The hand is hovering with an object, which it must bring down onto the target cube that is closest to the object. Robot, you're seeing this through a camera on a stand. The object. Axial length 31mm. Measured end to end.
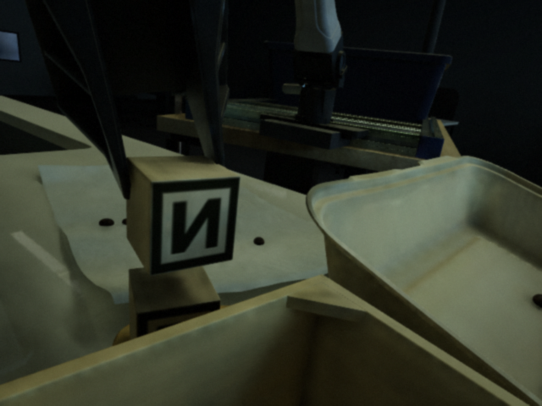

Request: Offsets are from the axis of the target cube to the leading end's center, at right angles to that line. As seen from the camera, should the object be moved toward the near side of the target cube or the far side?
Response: far
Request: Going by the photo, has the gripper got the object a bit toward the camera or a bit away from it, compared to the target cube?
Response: A bit toward the camera, 3 mm.
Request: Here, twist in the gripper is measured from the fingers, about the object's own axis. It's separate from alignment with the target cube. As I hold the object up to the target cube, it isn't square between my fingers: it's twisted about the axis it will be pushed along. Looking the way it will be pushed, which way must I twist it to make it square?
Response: Clockwise
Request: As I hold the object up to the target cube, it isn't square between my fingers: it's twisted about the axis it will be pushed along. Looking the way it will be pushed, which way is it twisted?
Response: Counterclockwise
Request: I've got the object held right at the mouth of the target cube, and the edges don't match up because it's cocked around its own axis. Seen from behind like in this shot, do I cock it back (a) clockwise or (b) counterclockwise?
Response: a
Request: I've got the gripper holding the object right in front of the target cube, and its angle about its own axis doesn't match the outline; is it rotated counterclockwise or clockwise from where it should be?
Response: It's rotated 8° counterclockwise from where it should be.
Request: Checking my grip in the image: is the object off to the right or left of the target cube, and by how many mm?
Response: Right, 2 mm
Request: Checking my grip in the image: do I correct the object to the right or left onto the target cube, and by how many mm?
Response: Left, 2 mm
